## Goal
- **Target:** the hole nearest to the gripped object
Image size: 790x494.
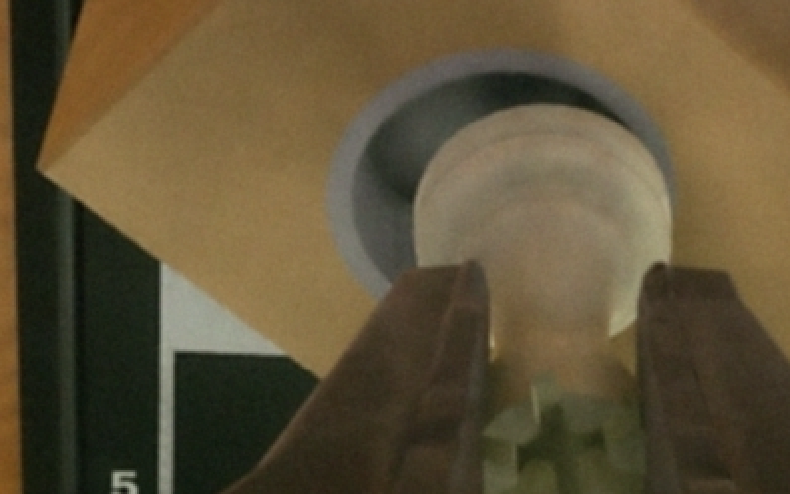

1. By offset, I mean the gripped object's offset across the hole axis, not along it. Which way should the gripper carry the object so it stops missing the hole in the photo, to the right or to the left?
It should carry it to the left.

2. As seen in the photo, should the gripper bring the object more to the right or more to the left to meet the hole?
It should bring it more to the left.

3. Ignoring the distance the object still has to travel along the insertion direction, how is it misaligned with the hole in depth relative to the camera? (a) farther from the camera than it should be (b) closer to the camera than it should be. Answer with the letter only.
b

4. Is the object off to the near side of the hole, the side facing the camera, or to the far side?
near

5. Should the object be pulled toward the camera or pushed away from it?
pushed
